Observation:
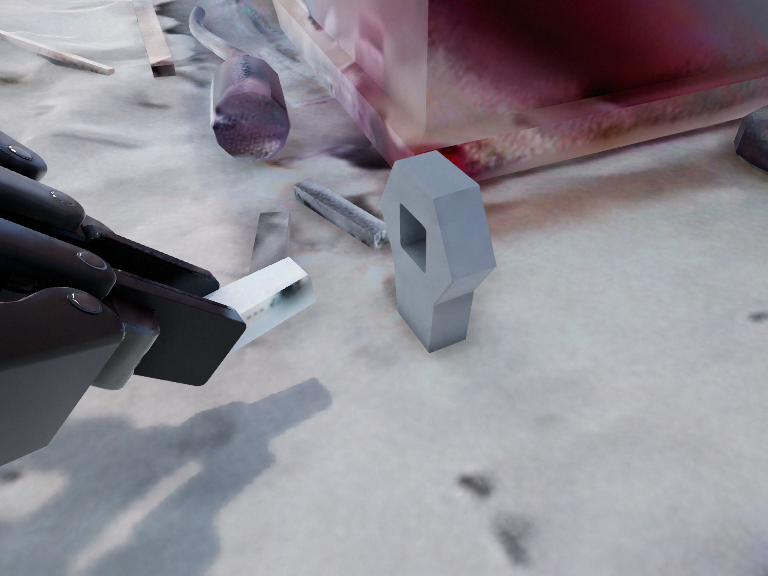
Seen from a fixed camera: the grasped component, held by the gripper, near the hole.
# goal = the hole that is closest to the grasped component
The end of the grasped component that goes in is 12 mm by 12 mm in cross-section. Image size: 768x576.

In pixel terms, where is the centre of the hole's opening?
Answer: (412, 238)

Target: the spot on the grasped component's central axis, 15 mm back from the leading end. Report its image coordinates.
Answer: (258, 302)

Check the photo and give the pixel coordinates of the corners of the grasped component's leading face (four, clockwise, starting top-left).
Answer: (291, 253), (309, 273), (317, 302), (300, 282)

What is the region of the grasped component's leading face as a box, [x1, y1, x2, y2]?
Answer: [291, 253, 317, 302]

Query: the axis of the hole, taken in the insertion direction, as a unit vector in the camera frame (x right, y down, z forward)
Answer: [0.90, -0.31, 0.32]

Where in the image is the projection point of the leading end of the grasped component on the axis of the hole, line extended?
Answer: (303, 272)

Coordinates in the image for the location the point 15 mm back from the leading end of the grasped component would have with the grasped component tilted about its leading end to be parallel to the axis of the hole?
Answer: (254, 294)

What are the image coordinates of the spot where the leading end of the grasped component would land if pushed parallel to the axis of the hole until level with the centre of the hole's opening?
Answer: (412, 243)

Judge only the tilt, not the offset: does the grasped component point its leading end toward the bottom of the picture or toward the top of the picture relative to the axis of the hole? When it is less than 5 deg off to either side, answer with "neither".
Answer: Up

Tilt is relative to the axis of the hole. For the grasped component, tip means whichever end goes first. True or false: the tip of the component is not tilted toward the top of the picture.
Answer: False

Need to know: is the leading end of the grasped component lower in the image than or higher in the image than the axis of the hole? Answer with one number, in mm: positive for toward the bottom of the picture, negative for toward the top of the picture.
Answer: 1.6

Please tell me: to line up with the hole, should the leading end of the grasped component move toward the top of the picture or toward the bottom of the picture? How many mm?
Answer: 1.6 mm up

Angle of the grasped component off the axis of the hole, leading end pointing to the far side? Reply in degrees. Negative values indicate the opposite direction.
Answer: 2

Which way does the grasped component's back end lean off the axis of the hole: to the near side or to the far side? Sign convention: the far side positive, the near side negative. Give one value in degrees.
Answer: -2
